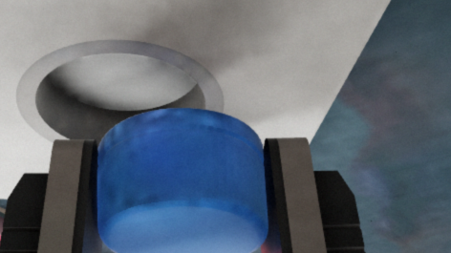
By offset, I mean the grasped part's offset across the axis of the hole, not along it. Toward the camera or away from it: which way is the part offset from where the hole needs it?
Toward
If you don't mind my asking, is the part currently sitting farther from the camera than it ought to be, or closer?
closer
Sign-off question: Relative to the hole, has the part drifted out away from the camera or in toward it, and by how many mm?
In toward the camera, 3.9 mm
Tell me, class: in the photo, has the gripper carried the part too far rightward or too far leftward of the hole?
It has carried it too far rightward.
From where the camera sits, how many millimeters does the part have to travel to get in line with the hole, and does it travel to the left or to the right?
11.2 mm, to the left
